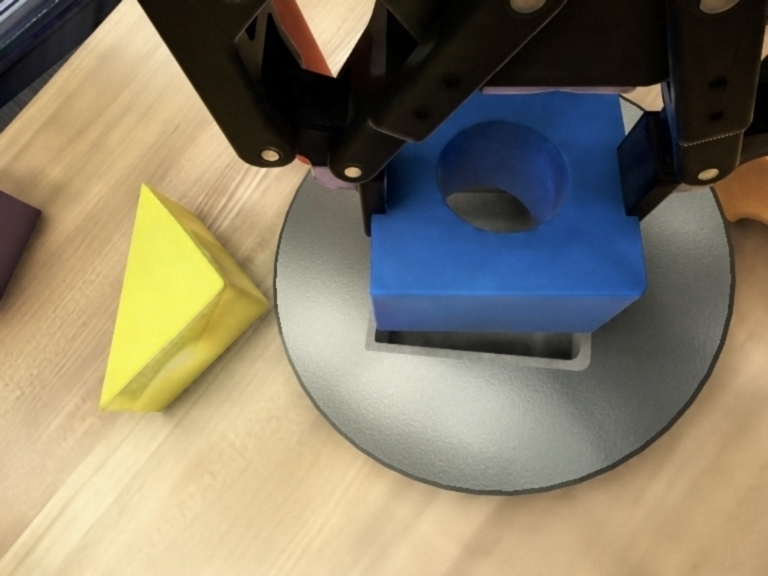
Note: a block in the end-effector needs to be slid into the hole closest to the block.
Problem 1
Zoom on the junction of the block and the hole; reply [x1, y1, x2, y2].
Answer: [250, 0, 680, 430]
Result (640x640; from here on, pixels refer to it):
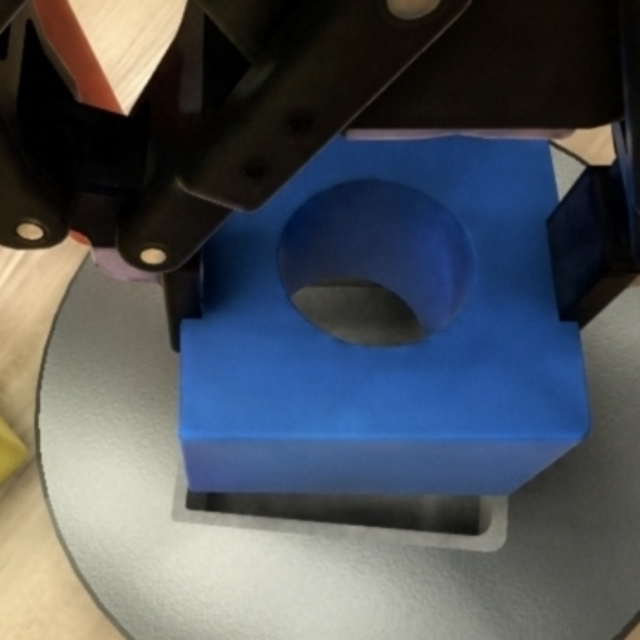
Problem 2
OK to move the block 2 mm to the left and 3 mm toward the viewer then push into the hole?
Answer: Not yet. Tilt the block's top 11° to the left and 3° toward the viewer, pivoting on its bottom. Twist it 7° clockwise, as seen from its top. Then make that move, and guide it straight in.
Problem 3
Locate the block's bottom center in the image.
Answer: (345, 344)
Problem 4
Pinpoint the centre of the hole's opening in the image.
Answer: (342, 379)
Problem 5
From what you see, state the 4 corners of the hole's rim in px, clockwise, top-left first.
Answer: (218, 249), (499, 249), (493, 538), (184, 509)
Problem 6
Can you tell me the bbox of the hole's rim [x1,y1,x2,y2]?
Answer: [184, 249, 499, 538]
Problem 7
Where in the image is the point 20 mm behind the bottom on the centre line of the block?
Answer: (359, 304)
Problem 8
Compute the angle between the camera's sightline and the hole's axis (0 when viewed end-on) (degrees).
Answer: 20°
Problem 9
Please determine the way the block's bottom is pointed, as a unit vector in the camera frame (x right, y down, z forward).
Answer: [0.04, 0.33, 0.94]
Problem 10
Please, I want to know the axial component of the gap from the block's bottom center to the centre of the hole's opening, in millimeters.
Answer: 15 mm
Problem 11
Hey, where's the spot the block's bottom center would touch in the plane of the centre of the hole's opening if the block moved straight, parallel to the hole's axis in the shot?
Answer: (347, 366)
